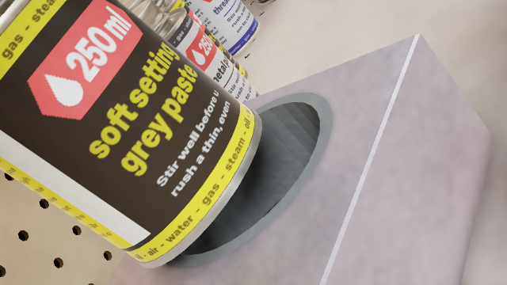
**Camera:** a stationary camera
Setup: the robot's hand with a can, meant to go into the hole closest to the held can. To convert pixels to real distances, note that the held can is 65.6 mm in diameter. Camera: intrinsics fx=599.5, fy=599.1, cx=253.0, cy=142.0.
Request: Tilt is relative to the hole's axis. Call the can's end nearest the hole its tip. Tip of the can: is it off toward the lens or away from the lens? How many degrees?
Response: Toward the lens, 5°

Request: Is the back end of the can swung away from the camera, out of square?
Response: Yes
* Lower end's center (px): (198, 186)
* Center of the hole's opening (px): (239, 173)
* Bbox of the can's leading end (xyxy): [138, 111, 262, 268]
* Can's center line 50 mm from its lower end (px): (79, 97)
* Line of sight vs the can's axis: 73 degrees
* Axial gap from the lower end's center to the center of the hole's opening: 9.4 mm
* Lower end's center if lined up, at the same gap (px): (222, 156)
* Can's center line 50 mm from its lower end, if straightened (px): (92, 85)
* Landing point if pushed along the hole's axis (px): (216, 203)
